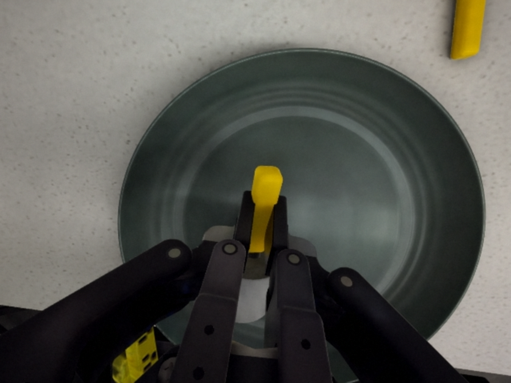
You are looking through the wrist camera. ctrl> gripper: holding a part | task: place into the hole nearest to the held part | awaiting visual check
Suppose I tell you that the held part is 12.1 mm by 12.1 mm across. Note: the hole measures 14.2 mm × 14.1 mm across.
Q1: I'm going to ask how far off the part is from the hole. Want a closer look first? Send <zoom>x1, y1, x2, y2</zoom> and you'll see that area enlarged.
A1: <zoom>200, 170, 320, 290</zoom>
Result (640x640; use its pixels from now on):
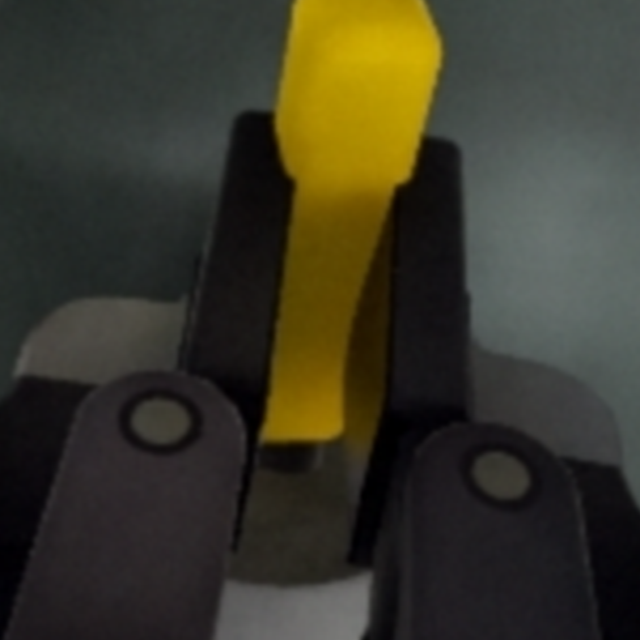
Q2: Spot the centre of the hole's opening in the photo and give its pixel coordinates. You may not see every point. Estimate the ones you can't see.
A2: (266, 423)
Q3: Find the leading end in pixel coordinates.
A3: (286, 408)
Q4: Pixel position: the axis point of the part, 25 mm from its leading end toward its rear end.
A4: (322, 241)
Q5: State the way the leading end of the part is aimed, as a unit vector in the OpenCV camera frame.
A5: [-0.15, 0.80, 0.58]
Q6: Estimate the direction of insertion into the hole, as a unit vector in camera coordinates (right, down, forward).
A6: [-0.15, 0.84, 0.52]
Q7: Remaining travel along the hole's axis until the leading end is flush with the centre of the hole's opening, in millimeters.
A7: 7.6 mm
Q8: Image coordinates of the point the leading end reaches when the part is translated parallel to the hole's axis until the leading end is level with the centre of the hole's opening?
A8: (277, 457)
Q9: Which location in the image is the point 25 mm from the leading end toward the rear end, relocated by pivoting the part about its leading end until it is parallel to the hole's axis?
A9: (323, 228)
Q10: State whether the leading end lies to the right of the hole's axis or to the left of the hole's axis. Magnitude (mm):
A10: 2.0 mm right
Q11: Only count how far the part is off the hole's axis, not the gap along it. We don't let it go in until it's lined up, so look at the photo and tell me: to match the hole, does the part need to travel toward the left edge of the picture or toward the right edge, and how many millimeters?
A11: Toward the left edge, 2.0 mm
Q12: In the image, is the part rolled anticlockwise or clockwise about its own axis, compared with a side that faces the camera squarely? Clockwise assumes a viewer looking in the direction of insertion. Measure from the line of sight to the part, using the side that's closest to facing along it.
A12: anticlockwise
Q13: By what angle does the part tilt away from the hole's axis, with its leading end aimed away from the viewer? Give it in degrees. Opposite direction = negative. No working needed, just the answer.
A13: 4
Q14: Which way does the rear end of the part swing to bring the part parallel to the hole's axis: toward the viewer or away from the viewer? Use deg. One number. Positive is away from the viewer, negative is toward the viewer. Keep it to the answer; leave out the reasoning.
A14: 4
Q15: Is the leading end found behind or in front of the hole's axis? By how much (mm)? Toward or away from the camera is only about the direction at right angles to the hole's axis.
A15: 4.8 mm in front
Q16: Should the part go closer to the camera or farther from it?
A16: Farther
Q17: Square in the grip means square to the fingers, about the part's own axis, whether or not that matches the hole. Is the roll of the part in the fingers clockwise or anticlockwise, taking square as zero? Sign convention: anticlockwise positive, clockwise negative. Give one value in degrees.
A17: 14
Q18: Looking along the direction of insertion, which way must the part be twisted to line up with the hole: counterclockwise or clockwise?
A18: clockwise
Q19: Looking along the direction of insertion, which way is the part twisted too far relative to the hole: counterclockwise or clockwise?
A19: counterclockwise
